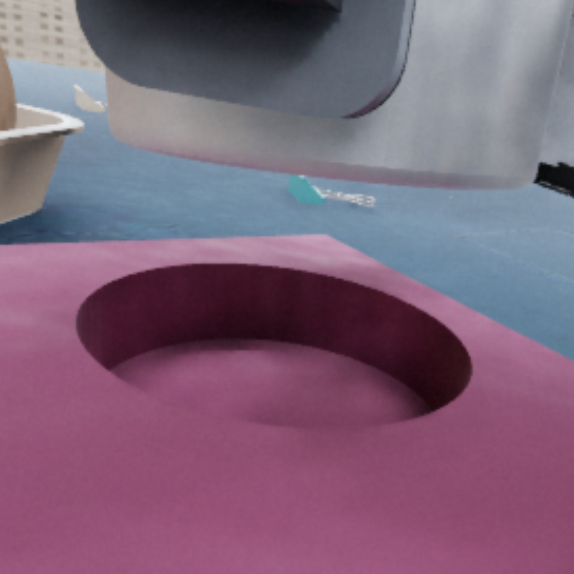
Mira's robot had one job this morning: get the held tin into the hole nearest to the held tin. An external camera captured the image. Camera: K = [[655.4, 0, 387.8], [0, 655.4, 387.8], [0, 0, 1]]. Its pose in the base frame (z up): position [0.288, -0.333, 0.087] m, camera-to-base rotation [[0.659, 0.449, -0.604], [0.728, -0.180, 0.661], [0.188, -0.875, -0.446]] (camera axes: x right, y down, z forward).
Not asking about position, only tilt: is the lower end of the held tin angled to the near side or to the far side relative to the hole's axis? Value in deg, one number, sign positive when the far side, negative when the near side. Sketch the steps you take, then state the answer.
If it were straight, the held tin would be seen about 81° from end-on
It's seen about 86° from end-on
Its upper end leans 86 - 81 = 5° to the far side, so its lower end points to the near side
Final answer: -5
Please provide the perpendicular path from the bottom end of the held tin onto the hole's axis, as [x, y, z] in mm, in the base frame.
[-1.9, -1.7, 0.0]
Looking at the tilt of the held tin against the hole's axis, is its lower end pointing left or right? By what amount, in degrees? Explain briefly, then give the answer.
Lower end at [330, 161]
10 mm back along its center line: [337, 65]
If it were straight, that would be at [343, 66]
The difference has a component of 6.5 px left
At about 9.27 px/mm, that's 6.5 / 9.27 = 0.7 mm
Its upper end leans asin(0.7 / 10) = 4° that way, so its lower end points right
Final answer: Right, 4 degrees
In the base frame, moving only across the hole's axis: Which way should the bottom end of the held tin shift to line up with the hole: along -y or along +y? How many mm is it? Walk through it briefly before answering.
Move right ≈ -2.5 mm, along [0.61, 0.79, 0.00]
Move to the far side ≈ 0.4 mm, along [-0.79, 0.61, 0.00]
y: -2.5 × 0.79 + 0.4 × 0.61 = -1.7 mm
Final answer: -y, 1.7 mm
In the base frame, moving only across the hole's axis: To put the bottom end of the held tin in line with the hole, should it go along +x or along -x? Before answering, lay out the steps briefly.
Move right ≈ -2.5 mm, along [0.61, 0.79, 0.00]
Move to the far side ≈ 0.4 mm, along [-0.79, 0.61, 0.00]
x: -2.5 × 0.61 + 0.4 × -0.79 = -1.8 mm
Final answer: -x
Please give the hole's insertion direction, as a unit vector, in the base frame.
[0.00, 0.00, -1.00]
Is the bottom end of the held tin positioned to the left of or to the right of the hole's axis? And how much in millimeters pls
Right, 2.5 mm
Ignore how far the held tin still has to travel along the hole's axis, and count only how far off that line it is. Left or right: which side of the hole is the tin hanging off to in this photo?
right
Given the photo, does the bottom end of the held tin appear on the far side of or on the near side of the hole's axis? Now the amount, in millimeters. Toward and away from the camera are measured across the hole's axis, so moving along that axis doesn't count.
Near side, 0.4 mm
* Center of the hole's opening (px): [286, 327]
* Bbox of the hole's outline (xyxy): [77, 263, 471, 428]
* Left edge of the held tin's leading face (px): [118, 137]
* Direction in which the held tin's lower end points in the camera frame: [-0.11, 0.92, 0.38]
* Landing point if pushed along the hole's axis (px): [305, 331]
